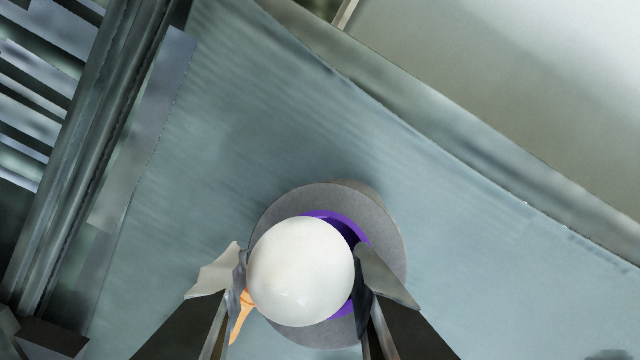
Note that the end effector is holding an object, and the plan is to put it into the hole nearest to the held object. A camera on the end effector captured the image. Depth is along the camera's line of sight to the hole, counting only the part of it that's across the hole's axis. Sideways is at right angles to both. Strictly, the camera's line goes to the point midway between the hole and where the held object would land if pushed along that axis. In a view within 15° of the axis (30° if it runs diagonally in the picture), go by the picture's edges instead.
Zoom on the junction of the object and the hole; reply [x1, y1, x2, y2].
[200, 160, 380, 340]
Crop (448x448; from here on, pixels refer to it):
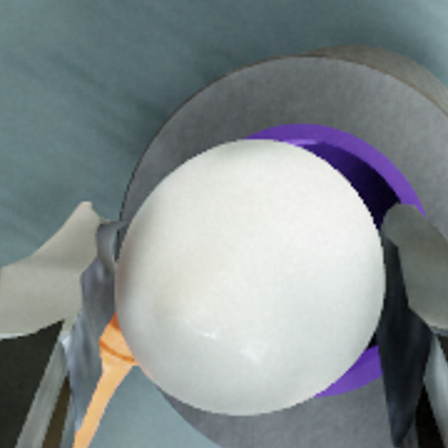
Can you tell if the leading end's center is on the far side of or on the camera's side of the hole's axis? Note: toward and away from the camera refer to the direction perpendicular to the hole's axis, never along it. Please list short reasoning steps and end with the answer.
Leading end at (261, 266), hole at (302, 257)
Gap along the axis ≈ 16.4 mm
Pushed straight in, it lands at (289, 255)
Its miss has a component of 11.7 px away from the camera
Scale that way ≈ 5.6 px/mm
Offset = 11.7 / 5.6 = 2.1 mm
Final answer: far side
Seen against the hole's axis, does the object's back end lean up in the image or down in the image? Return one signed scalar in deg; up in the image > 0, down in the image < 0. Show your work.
Leading end at (261, 266)
30 mm back along its center line: (189, 309)
If it were straight, that would be at (188, 296)
The difference has a component of 12.7 px down in the image
At about 8.57 px/mm, that's 12.7 / 8.57 = 1.5 mm
Its back end leans asin(1.5 / 30) = 3° that way, so its leading end points up in the image
Final answer: -3
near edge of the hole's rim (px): (409, 212)
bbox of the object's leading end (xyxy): [144, 139, 386, 397]
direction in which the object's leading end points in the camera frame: [0.24, 0.08, 0.97]
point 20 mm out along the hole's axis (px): (269, 271)
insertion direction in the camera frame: [0.25, 0.13, 0.96]
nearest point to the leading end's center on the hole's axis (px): (276, 268)
